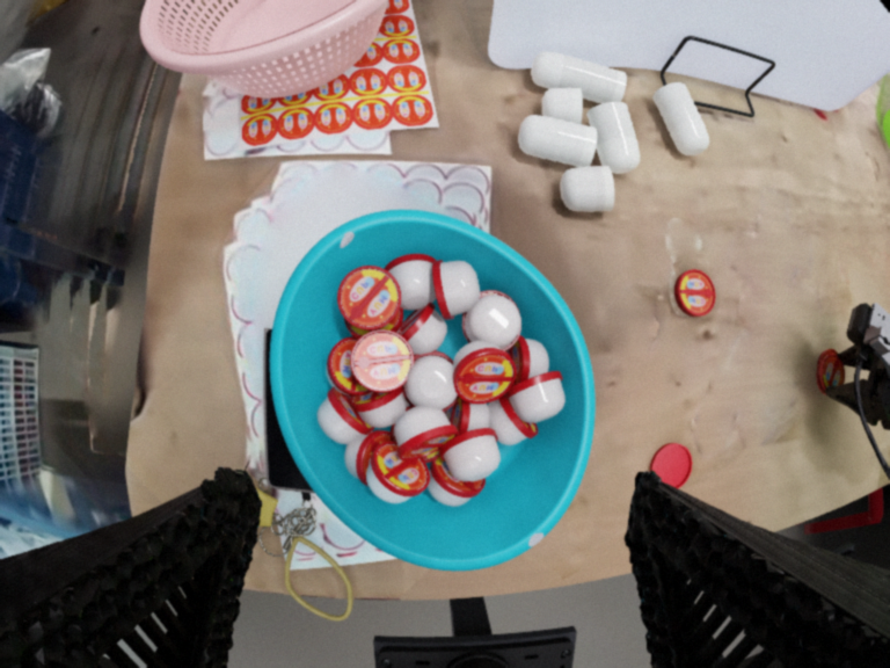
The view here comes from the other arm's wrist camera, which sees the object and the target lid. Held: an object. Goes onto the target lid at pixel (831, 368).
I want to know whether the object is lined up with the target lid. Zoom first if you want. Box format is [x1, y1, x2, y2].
[760, 290, 880, 410]
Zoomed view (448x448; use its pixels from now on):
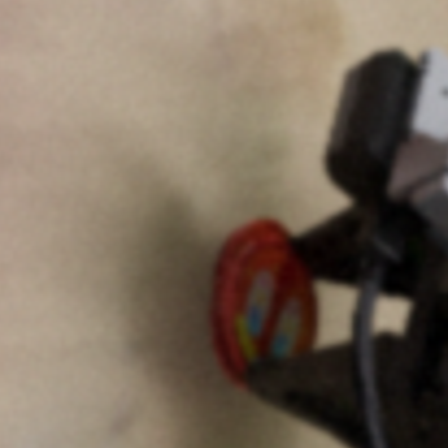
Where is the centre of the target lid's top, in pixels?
(268, 292)
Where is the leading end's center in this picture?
(268, 313)
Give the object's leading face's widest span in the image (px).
150 px
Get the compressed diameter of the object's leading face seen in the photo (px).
88 px
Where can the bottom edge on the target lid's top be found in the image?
(269, 366)
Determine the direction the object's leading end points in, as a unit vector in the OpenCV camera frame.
[0.04, 0.16, 0.99]
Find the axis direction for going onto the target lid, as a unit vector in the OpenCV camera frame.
[-0.02, 0.10, 0.99]
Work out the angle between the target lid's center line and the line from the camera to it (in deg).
52 degrees
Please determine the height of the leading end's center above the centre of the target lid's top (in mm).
6.9 mm
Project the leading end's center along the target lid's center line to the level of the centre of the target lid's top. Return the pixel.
(253, 314)
